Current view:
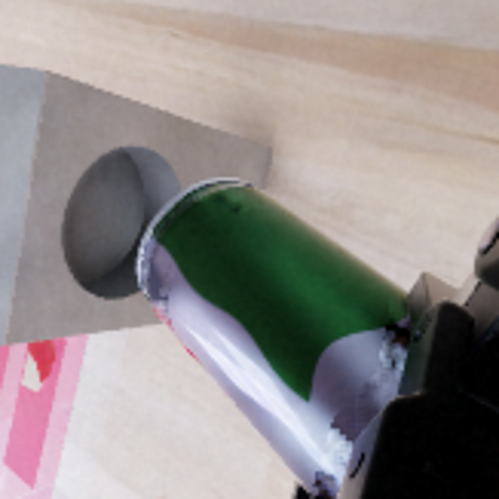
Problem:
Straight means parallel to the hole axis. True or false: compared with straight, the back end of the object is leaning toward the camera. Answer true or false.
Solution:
true
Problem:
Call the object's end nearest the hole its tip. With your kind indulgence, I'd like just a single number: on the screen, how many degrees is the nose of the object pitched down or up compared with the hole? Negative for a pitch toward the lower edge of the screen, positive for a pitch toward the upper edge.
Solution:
+17°
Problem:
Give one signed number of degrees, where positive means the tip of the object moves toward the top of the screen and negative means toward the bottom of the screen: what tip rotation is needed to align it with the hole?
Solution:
-17
